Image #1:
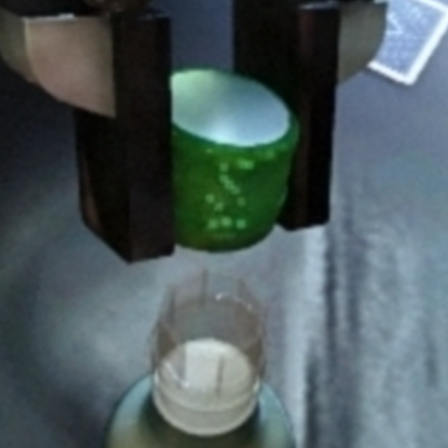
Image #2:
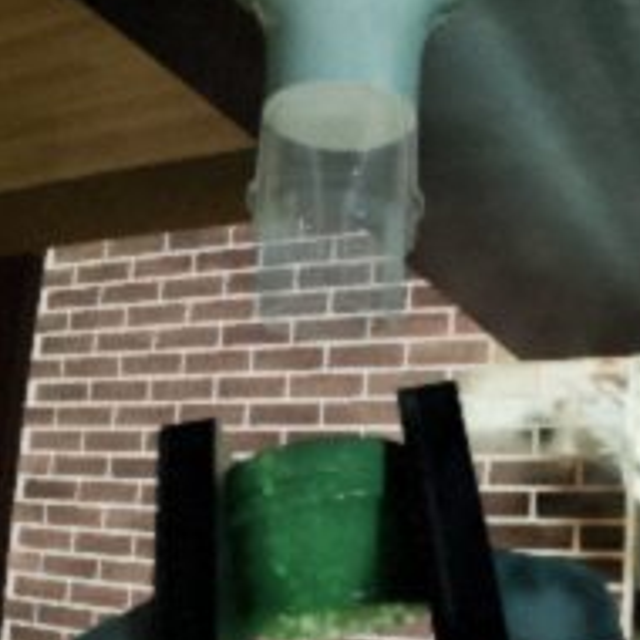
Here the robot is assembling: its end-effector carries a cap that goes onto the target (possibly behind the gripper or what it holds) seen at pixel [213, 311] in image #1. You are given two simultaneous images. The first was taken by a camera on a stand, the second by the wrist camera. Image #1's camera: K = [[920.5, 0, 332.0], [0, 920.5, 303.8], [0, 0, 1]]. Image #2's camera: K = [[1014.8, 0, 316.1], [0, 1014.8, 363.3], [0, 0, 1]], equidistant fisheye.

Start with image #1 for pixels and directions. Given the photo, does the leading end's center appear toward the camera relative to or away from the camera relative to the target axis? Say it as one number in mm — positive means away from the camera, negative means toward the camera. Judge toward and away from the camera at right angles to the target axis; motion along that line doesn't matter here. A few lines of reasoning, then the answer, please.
Image #1: leading end at [203, 204], target at [213, 311]
Image #2: leading end at [317, 471], target at [327, 322]
Let g be the gap along the axis, d the offset away from image #1's camera, and s the offset to the right in image #1
s ≈ -3.2 mm
In image #1 it looks 17.9 mm out along the axis: 0.51 g + 0.86 d + 0.02 s = 17.9
In image #2 it looks 18.8 mm out along the axis: 0.96 g - 0.25 d + 0.1 s = 18.8
Solving: g = 22.0 mm, d = 7.9 mm
Answer: 7.9

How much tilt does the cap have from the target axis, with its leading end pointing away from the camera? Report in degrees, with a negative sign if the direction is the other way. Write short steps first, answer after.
Leading end at [203, 204]
10 mm back along its center line: [213, 157]
If it were straight, that would be at [206, 167]
The difference has a component of 12.1 px away from the camera
At about 4.76 px/mm, that's 12.1 / 4.76 = 2.5 mm
Its back end leans asin(2.5 / 10) = 14° that way, so its leading end points toward the camera
Answer: -14

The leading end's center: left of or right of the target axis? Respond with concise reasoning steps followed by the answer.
Leading end at [203, 204], target at [213, 311]
Gap along the axis ≈ 21.8 mm
Pushed straight on, it lands at [199, 274]
Its miss has a component of 17.4 px left
Scale that way ≈ 5.35 px/mm
Offset = 17.4 / 5.35 = 3.3 mm
Answer: Left

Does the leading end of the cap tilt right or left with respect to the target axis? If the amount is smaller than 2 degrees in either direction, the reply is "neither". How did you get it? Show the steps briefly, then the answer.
Leading end at [203, 204]
10 mm back along its center line: [213, 157]
If it were straight, that would be at [206, 167]
The difference has a component of 6.7 px right
At about 6.21 px/mm, that's 6.7 / 6.21 = 1.1 mm
Its back end leans asin(1.1 / 10) = 6° that way, so its leading end points left
Answer: Left
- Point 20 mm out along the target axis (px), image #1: [219, 250]
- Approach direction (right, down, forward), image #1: [-0.16, 0.52, 0.84]
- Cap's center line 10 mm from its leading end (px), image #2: [329, 547]
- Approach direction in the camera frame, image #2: [0.06, -0.97, 0.22]
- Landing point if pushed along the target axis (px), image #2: [327, 304]

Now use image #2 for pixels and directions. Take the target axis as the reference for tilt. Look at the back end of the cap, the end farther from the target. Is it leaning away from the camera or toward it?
Toward it
